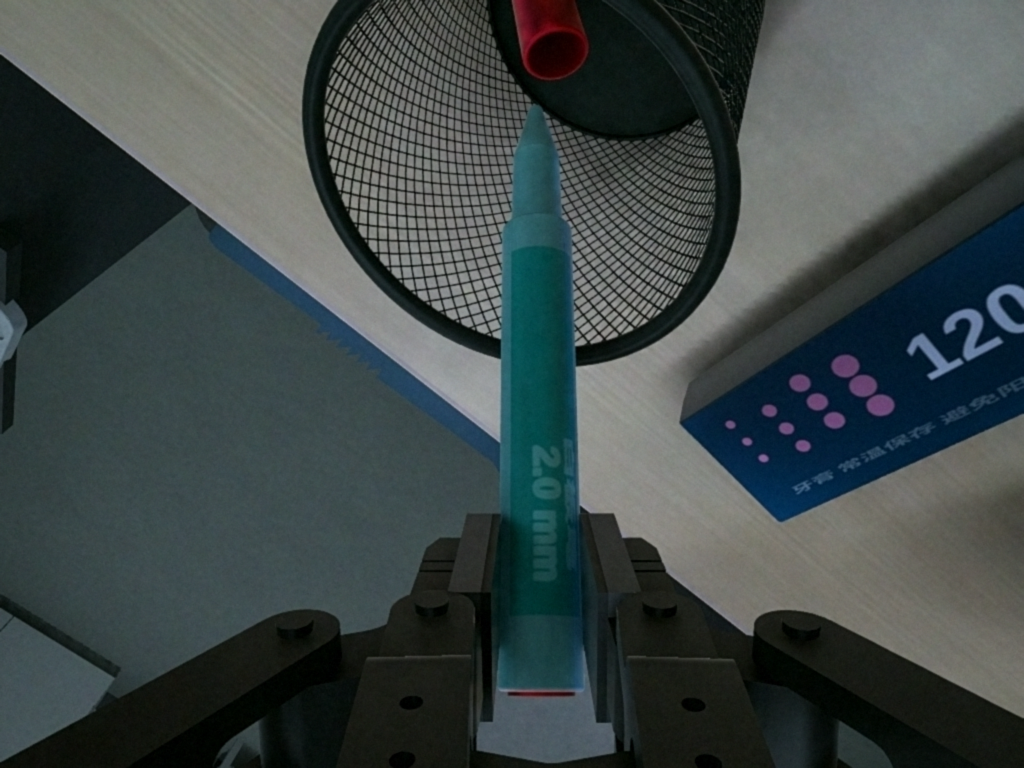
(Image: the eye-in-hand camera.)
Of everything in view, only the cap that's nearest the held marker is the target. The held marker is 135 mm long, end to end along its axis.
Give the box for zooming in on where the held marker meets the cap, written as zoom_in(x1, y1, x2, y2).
zoom_in(360, 0, 630, 270)
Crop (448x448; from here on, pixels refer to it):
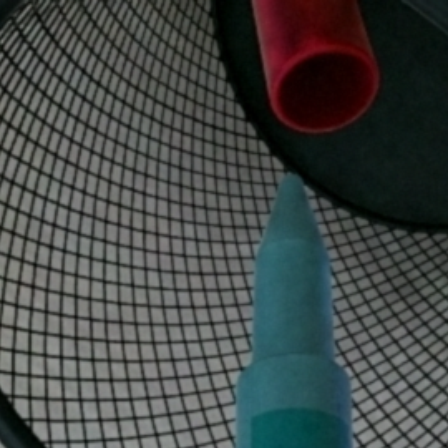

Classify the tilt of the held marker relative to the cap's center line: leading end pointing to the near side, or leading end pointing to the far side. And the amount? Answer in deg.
Near side, 1 deg

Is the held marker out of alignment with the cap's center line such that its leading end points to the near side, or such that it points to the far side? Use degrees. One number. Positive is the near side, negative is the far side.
+1

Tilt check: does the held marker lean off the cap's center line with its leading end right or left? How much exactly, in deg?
Right, 10 deg

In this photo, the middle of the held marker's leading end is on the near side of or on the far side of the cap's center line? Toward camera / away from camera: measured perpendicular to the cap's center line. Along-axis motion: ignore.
Far side

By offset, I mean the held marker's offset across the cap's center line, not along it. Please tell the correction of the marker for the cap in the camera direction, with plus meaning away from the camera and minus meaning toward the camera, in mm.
-3.3 mm

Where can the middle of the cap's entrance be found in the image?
(325, 91)

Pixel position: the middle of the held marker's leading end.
(291, 179)

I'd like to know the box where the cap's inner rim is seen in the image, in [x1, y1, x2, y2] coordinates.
[279, 52, 370, 127]

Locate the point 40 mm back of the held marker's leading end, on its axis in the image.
(293, 413)

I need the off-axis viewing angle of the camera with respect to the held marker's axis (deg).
50 deg

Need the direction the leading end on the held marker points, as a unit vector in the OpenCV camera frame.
[0.00, -0.93, 0.36]

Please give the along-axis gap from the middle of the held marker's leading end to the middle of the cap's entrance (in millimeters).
11.6 mm

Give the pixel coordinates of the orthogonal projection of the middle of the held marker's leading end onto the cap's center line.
(339, 149)

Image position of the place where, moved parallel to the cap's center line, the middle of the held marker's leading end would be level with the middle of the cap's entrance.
(278, 122)

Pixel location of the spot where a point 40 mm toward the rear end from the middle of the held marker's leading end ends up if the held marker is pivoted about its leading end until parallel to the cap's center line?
(341, 400)
